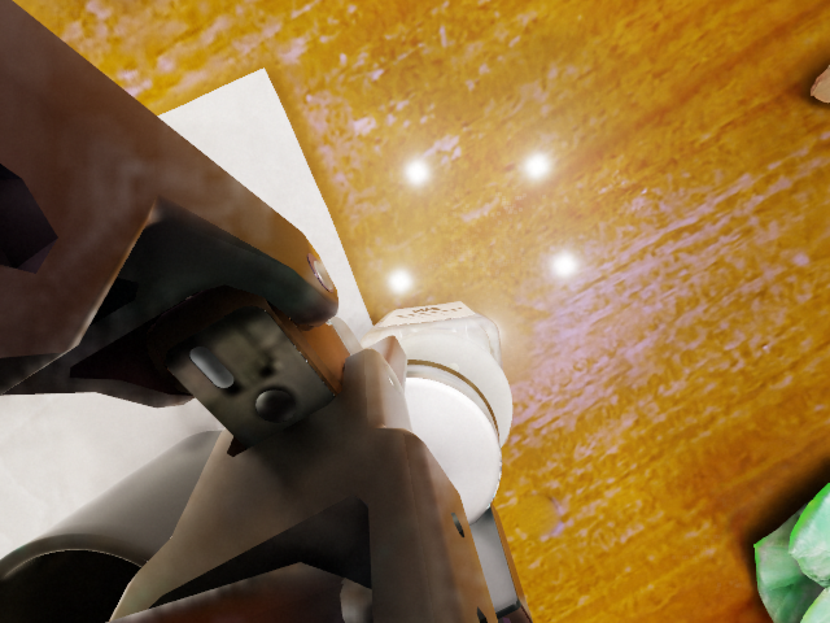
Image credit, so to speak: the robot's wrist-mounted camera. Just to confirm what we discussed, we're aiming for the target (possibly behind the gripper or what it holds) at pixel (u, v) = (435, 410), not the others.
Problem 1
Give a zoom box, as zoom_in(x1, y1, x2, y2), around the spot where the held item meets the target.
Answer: zoom_in(300, 220, 640, 560)
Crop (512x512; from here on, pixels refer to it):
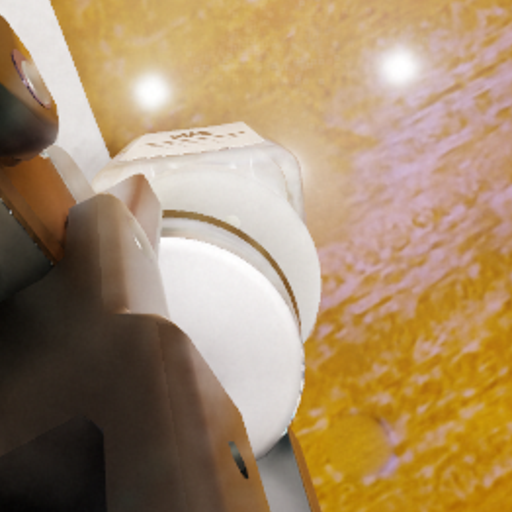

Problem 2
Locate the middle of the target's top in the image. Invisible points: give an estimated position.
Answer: [204, 286]

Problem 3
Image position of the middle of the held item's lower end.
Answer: [171, 334]

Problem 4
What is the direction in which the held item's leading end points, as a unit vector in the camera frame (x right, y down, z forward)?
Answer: [0.04, -0.15, 0.99]

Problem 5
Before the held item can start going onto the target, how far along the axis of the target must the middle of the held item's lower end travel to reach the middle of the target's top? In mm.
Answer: 2.4 mm

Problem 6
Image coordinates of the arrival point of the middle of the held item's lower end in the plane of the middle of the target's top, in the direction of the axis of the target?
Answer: [171, 329]

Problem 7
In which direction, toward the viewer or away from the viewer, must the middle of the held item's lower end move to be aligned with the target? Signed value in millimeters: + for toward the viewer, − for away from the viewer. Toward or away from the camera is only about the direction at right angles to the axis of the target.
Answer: 7.7

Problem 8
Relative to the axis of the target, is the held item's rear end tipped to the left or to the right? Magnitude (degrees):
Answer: 0°

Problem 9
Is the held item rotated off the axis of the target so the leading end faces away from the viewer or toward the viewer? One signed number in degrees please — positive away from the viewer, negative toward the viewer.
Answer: -4

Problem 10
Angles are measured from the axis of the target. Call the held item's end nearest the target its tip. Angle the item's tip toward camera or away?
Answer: away
